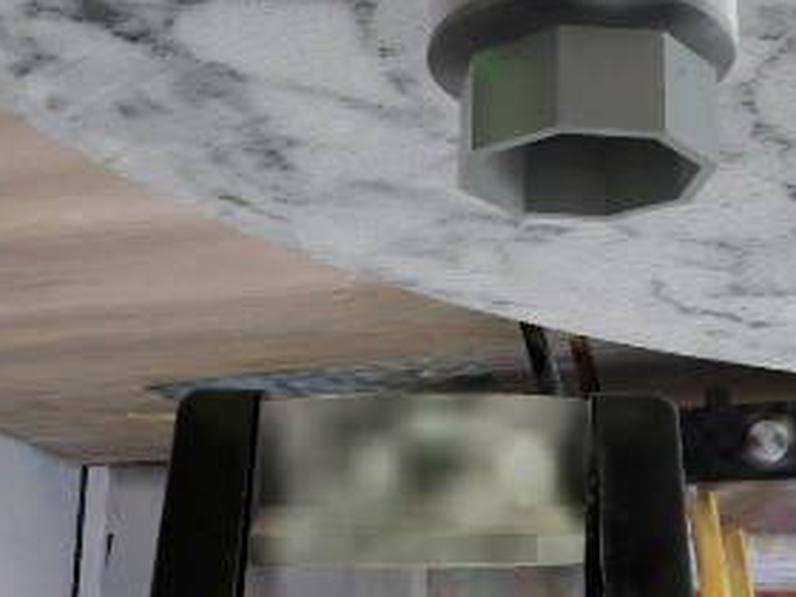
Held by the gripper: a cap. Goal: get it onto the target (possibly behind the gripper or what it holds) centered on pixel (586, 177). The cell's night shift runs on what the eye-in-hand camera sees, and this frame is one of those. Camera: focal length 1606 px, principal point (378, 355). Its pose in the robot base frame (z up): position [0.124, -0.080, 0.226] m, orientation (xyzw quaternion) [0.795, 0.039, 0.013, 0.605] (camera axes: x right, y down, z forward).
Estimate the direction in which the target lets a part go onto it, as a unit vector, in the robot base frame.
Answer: [0.00, 0.00, -1.00]
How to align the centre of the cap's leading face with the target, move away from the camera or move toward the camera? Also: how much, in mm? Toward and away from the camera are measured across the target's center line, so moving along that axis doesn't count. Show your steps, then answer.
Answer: Leading end at (422, 403), target at (586, 177)
Gap along the axis ≈ 23.0 mm
Pushed straight on, it lands at (427, 146)
Its miss has a component of 31.6 px toward the camera
Scale that way ≈ 4.32 px/mm
Offset = 31.6 / 4.32 = 7.3 mm
So: 7.3 mm away
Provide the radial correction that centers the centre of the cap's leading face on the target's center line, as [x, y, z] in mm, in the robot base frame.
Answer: [15.0, -5.1, 0.0]
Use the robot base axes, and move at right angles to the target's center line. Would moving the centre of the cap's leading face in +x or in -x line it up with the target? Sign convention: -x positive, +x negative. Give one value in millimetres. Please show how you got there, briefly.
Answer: Move right ≈ 14.0 mm, along [0.99, 0.15, 0.00]
Move away from the camera ≈ 7.3 mm, along [0.15, -0.99, 0.00]
x: 14.0 × 0.99 + 7.3 × 0.15 = 15.0 mm
So: -15.0
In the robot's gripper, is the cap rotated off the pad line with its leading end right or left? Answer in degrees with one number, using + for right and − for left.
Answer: 0
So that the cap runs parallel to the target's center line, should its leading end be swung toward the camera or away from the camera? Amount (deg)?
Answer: 10° away
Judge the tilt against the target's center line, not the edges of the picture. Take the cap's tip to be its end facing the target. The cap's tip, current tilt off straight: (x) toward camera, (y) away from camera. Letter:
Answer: x
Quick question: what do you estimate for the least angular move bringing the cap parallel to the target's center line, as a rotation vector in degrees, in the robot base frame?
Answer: [-10, -2, 0]
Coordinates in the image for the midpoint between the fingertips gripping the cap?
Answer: (424, 437)
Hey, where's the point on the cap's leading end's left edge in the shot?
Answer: (251, 403)
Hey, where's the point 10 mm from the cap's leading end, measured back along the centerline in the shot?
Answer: (422, 524)
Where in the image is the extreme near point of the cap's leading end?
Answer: (413, 392)
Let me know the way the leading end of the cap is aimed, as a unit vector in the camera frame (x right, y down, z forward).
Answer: [0.00, -1.00, 0.09]
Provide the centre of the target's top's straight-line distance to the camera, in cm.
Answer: 14.8 cm
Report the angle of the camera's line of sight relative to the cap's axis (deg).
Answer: 87
